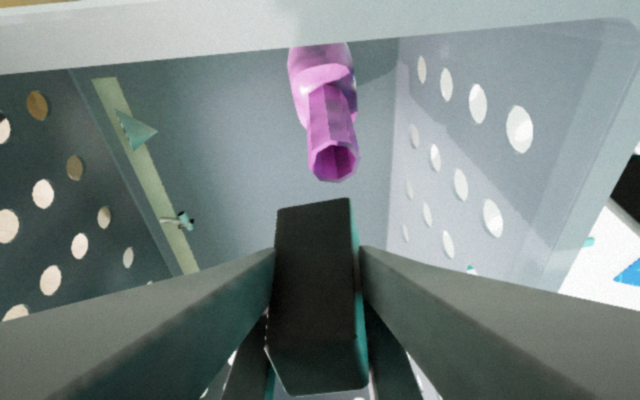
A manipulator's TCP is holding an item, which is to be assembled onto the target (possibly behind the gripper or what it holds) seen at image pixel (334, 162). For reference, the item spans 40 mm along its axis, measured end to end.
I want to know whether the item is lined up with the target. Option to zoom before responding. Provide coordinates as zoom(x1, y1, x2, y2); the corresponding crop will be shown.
zoom(200, 40, 560, 400)
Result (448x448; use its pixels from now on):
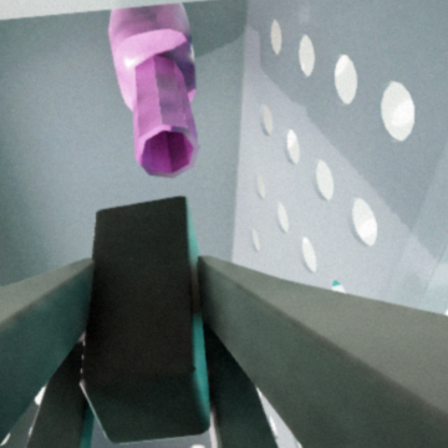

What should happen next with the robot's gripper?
Tilt the item's back end 3° to the right and 6° away from the viewer, pivoting on its leading end. Shift the item 5.9 mm to the right and 9.9 mm toward the viewer. Then guide it straight on.

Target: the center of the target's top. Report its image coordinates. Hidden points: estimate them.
x=167, y=152

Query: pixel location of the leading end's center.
x=150, y=239

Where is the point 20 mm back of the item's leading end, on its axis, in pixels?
x=149, y=309

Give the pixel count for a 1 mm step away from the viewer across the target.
3.6

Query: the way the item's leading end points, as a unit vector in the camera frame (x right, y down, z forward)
[0.01, -0.55, 0.83]

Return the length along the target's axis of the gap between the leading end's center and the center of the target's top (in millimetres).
17.6

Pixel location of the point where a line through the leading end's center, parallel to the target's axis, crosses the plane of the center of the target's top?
x=146, y=188
